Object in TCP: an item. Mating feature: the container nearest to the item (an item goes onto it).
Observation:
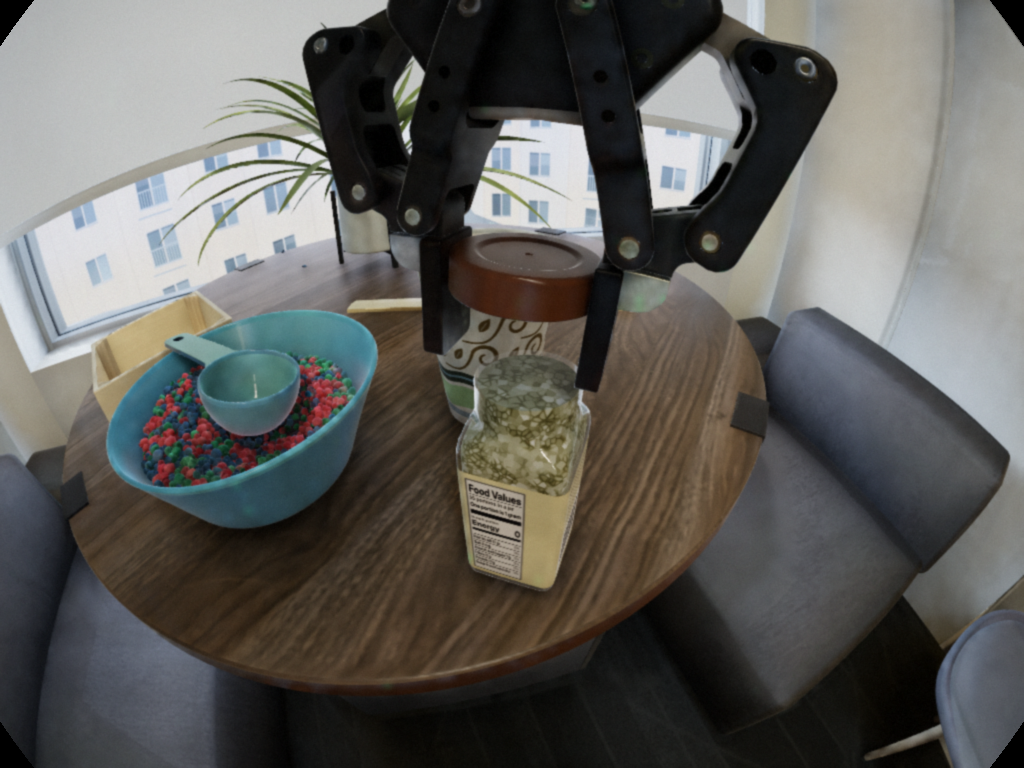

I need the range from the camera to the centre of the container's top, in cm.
14.0 cm
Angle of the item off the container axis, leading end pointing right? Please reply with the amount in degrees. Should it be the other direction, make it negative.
-5
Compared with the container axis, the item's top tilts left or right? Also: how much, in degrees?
5° right
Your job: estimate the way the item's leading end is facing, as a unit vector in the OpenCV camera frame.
[-0.09, 0.81, 0.58]
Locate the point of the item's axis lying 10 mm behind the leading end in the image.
[528, 257]
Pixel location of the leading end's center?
[524, 288]
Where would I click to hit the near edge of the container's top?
[528, 411]
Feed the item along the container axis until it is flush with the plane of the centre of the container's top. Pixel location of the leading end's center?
[523, 376]
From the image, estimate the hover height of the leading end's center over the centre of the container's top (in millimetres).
31.1
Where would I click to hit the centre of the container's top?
[529, 376]
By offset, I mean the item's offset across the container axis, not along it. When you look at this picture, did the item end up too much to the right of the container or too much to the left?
left
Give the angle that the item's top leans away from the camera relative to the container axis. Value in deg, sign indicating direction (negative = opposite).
-1
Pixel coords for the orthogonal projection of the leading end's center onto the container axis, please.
[532, 289]
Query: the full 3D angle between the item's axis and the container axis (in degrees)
5
